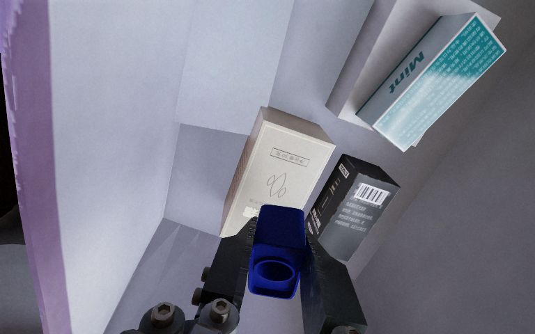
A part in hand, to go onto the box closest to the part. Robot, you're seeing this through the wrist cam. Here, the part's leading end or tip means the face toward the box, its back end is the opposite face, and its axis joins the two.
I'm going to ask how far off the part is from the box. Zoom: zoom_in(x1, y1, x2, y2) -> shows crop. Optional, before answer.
zoom_in(150, 84, 400, 334)
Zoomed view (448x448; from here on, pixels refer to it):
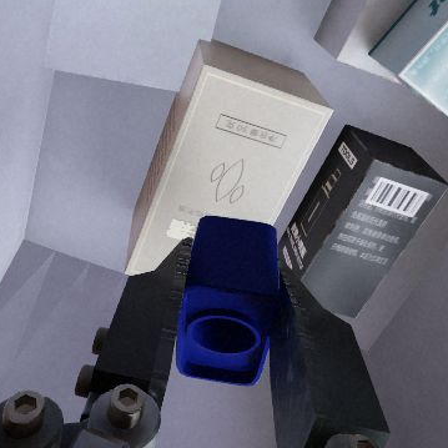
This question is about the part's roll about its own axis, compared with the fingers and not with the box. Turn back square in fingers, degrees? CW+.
+7°
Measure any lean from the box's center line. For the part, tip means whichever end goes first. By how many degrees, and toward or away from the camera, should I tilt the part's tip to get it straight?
10 degrees, away from the camera.
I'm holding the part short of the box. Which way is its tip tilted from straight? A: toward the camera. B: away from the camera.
A
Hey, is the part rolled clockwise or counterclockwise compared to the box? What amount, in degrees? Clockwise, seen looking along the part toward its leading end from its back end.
Counterclockwise, 17°
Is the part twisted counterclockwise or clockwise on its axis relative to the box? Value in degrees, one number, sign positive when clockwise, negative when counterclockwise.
-17
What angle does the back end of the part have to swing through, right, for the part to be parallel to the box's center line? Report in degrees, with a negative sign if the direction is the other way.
13
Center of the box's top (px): (221, 198)
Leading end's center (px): (231, 265)
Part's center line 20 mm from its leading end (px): (224, 325)
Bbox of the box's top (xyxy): [123, 64, 336, 300]
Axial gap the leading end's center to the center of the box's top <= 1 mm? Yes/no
No
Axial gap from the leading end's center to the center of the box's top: 3.8 cm
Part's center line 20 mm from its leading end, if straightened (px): (239, 316)
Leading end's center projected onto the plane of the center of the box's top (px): (220, 199)
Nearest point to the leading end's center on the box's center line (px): (232, 265)
